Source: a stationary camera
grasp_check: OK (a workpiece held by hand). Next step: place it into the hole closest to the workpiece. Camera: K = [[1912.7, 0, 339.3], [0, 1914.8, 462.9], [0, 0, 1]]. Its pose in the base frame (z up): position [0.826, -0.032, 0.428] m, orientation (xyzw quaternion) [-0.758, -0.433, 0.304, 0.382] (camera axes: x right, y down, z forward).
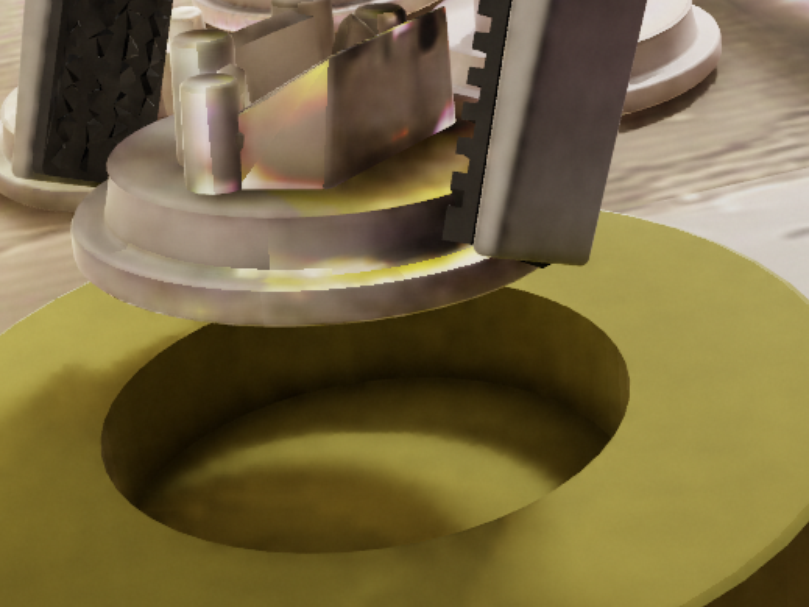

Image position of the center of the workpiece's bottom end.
(324, 231)
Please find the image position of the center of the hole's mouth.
(362, 400)
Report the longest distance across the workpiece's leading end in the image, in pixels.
503 px
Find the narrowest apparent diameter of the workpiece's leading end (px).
172 px
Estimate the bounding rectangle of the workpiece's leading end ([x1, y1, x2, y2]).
[74, 154, 576, 329]
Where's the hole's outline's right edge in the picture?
(625, 361)
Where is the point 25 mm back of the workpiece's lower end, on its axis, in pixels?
(311, 48)
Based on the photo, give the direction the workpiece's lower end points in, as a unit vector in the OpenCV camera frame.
[0.07, 0.89, 0.45]
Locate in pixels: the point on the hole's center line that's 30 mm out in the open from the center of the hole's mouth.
(333, 196)
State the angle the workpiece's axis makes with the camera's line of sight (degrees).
70 degrees
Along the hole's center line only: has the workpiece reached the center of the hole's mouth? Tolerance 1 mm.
No
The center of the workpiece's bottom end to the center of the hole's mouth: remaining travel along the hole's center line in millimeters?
20 mm
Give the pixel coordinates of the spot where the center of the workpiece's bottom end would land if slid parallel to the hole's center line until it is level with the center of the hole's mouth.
(343, 358)
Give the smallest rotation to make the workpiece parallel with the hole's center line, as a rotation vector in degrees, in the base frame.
[6, 3, 0]
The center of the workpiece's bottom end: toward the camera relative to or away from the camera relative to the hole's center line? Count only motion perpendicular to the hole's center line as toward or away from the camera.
Away
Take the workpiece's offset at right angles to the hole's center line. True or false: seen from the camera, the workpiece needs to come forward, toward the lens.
True
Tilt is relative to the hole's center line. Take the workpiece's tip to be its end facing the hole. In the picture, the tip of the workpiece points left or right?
left
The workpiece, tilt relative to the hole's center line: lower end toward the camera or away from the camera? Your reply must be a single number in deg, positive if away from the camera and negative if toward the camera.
-5
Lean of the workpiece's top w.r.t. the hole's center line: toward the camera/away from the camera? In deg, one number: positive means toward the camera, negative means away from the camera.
-5
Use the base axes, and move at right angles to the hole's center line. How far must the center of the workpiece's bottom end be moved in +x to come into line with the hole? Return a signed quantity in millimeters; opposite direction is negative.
12
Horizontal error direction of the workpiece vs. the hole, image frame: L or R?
L
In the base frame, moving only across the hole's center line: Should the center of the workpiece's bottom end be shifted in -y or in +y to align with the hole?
-y
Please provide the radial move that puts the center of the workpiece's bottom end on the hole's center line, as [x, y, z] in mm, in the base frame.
[12.2, -3.2, 0.0]
